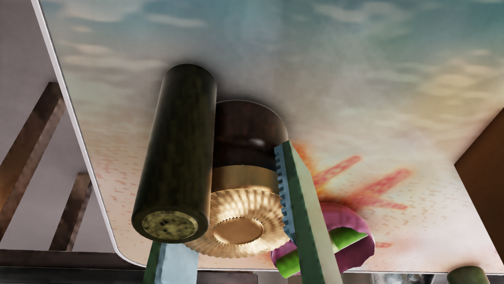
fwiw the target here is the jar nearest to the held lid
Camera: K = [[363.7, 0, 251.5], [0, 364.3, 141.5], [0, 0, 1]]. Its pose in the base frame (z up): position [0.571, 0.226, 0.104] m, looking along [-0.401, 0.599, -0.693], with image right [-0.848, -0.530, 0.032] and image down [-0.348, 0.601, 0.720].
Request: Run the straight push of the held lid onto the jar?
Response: Not yet. Tilt the held lid's rear end 3° left, pivoting on its leading end. Then guide it straight on.
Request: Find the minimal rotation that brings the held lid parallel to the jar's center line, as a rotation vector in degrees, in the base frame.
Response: [-2, 2, 0]
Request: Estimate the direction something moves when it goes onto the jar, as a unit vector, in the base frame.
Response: [0.00, 0.00, -1.00]
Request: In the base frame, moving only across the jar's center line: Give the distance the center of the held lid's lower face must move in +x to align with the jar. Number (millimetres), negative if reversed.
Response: 0.0
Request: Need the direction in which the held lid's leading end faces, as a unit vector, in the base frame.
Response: [0.03, 0.04, -1.00]
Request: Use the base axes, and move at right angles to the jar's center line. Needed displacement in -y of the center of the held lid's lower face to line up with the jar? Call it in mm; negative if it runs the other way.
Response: -0.3
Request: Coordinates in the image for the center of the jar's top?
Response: [236, 196]
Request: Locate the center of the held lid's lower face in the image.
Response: [236, 204]
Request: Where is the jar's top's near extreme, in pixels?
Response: [236, 163]
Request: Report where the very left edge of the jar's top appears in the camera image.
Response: [185, 197]
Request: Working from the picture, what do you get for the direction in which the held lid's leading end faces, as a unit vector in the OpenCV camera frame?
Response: [-0.08, -0.70, 0.71]
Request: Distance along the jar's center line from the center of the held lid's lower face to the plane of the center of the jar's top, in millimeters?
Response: 4.7 mm
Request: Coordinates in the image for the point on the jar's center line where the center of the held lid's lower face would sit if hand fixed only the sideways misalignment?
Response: [236, 205]
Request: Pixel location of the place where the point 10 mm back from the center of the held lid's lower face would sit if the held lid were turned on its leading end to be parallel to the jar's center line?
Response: [236, 224]
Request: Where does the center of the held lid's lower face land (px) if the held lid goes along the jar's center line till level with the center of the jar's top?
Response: [236, 196]
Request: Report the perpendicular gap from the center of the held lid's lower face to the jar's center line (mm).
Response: 0.3
